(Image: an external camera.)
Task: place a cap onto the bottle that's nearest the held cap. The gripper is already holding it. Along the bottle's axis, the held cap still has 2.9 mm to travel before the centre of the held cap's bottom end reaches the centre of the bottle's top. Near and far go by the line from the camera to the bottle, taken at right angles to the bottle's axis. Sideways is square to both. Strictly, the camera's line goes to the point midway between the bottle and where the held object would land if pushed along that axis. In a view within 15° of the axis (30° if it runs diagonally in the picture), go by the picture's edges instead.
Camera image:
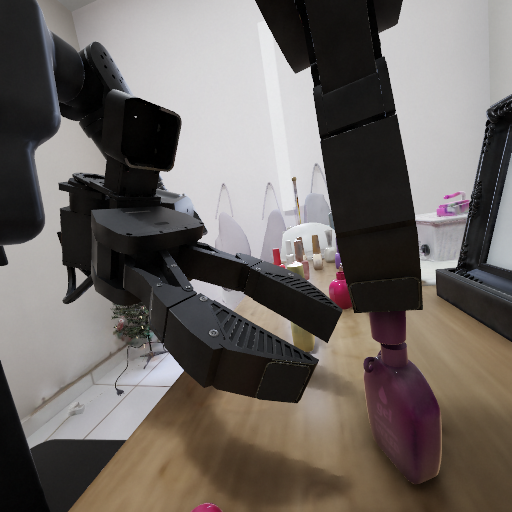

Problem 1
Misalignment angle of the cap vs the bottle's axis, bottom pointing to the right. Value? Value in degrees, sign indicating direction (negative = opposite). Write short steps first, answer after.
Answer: Bottom at (388, 337)
10 mm back along its center line: (387, 318)
If it were straight, that would be at (386, 318)
The difference has a component of 0.2 px to the right
At about 2.3 px/mm, that's 0.2 / 2.3 = 0.1 mm
Its rear end leans asin(0.1 / 10) = 1° that way, so its bottom points to the left
Answer: -1
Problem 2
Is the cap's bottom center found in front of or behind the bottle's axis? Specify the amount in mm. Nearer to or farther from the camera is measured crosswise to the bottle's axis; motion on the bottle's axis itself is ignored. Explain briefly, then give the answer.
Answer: Bottom at (388, 337), bottle at (393, 344)
Gap along the axis ≈ 2.9 mm
Pushed straight on, it lands at (388, 343)
Its miss has a component of 0.3 px away from the viewer
Scale that way ≈ 1.02 px/mm
Offset = 0.3 / 1.02 = 0.3 mm
Answer: Behind, 0.3 mm
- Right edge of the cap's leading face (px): (406, 339)
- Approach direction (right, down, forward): [0.15, 0.98, 0.14]
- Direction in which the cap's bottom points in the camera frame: [0.14, 0.98, 0.13]
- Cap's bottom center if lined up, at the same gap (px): (392, 338)
